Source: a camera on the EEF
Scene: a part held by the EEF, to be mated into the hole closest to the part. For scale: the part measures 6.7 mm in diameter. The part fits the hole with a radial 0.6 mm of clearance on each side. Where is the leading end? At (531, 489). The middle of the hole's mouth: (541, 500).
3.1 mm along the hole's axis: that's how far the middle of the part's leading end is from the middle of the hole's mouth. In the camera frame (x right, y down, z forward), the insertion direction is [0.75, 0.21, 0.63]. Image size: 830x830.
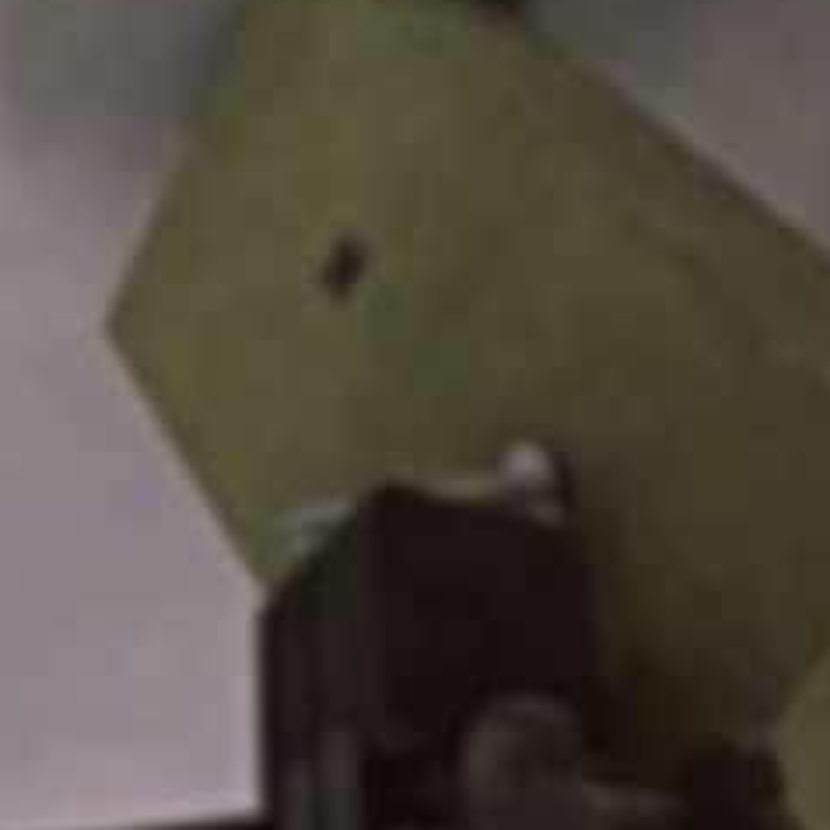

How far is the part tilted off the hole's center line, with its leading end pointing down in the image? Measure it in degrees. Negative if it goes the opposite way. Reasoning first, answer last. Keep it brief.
Leading end at (531, 489)
20 mm back along its center line: (324, 529)
If it were straight, that would be at (318, 448)
The difference has a component of 77.4 px down in the image
At about 14.29 px/mm, that's 77.4 / 14.29 = 5.4 mm
Its tail end leans asin(5.4 / 20) = 16° that way, so its leading end points up in the image
Final answer: -16
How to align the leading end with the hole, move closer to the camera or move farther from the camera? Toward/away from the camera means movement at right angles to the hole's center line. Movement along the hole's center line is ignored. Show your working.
Leading end at (531, 489), hole at (541, 500)
Gap along the axis ≈ 3.1 mm
Pushed straight in, it lands at (561, 495)
Its miss has a component of 19.0 px closer to the camera
Scale that way ≈ 8.43 px/mm
Offset = 19.0 / 8.43 = 2.3 mm
Final answer: Farther
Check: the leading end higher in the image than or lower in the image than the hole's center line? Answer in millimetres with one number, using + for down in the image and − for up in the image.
-0.7
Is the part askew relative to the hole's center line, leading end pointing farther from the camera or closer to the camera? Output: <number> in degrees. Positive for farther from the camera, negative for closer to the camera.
4
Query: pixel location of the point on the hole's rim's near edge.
(574, 506)
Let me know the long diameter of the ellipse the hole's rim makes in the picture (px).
100 px
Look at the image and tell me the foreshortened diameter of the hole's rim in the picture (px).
66 px
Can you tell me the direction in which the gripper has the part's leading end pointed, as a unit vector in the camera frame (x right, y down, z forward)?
[0.72, -0.06, 0.69]
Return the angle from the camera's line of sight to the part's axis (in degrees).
47°
